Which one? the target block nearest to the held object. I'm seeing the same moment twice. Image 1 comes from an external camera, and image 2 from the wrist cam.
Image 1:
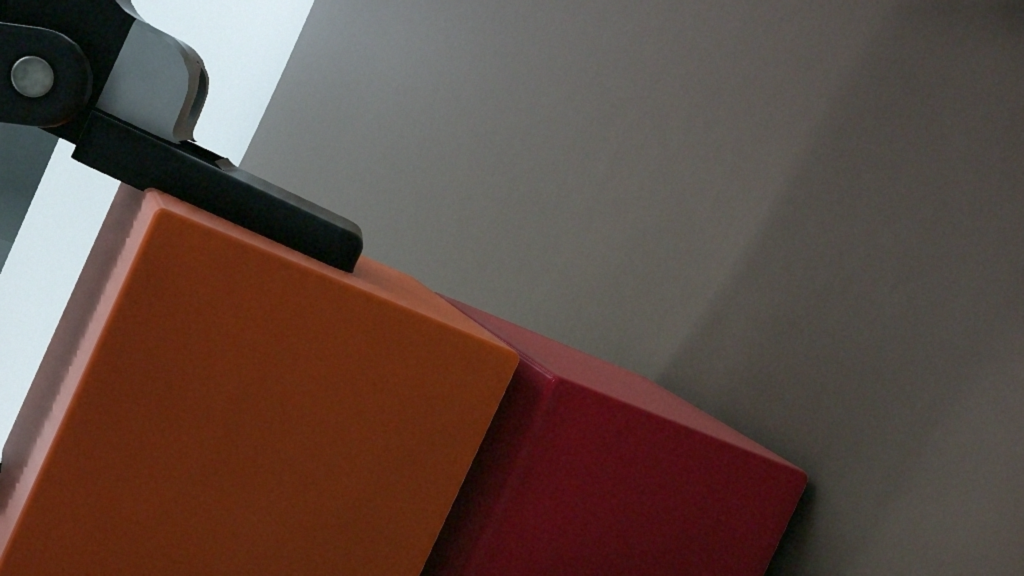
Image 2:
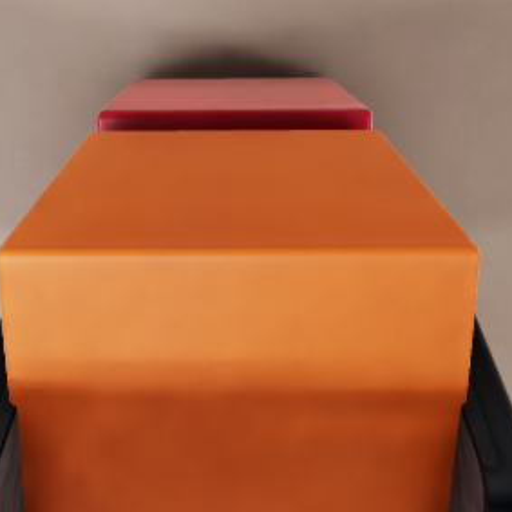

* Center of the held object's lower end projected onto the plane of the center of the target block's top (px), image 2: [235, 257]
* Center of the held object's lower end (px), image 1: [394, 460]
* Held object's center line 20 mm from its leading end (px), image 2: [236, 320]

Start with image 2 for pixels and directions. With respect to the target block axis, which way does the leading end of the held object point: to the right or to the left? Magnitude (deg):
1° right
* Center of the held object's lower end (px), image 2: [235, 263]

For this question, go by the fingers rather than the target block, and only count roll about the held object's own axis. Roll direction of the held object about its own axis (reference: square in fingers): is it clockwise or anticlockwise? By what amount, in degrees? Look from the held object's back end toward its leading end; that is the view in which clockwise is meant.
1° anticlockwise

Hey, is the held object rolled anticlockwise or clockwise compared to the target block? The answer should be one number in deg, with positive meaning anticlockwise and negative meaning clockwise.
0

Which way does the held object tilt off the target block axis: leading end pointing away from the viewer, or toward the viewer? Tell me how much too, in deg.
3° toward

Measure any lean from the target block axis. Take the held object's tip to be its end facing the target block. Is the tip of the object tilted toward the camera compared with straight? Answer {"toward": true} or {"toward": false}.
{"toward": true}
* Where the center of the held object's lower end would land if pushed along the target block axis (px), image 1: [409, 465]
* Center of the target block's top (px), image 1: [415, 473]
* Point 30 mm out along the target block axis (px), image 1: [227, 414]

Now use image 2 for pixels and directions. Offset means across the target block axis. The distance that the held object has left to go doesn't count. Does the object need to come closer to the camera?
Yes.

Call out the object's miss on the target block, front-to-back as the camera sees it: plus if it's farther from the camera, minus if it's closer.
+3.0 mm
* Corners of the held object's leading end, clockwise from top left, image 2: [88, 129], [381, 128], [367, 384], [103, 385]
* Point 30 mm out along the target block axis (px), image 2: [238, 317]
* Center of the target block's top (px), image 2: [235, 242]
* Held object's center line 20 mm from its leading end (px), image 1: [271, 418]
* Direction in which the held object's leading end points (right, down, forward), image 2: [0.00, -0.26, 0.97]
